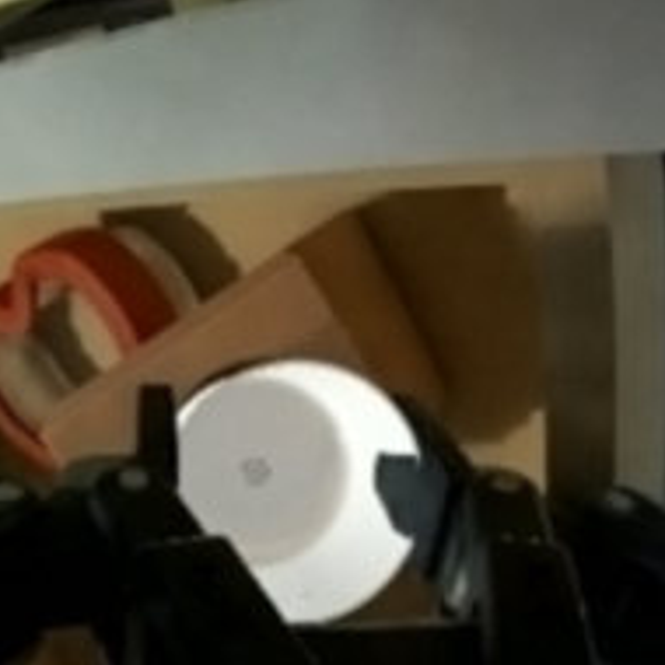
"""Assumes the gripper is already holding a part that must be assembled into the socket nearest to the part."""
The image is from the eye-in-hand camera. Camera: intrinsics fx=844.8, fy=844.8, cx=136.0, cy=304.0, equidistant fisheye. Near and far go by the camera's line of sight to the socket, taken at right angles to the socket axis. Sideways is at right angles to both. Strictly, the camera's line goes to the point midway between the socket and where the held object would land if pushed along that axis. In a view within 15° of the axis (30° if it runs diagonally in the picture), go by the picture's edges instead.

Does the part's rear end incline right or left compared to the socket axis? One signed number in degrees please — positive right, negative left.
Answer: 6
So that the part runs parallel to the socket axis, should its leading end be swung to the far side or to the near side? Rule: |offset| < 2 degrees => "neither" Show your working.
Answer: Leading end at (254, 471)
30 mm back along its center line: (278, 484)
If it were straight, that would be at (278, 520)
The difference has a component of 29.8 px to the near side
At about 4.66 px/mm, that's 29.8 / 4.66 = 6.4 mm
Its rear end leans asin(6.4 / 30) = 12° that way, so its leading end points to the far side
Answer: near side
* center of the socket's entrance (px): (263, 454)
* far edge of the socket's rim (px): (303, 533)
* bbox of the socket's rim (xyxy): [165, 358, 358, 544]
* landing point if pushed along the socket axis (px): (248, 458)
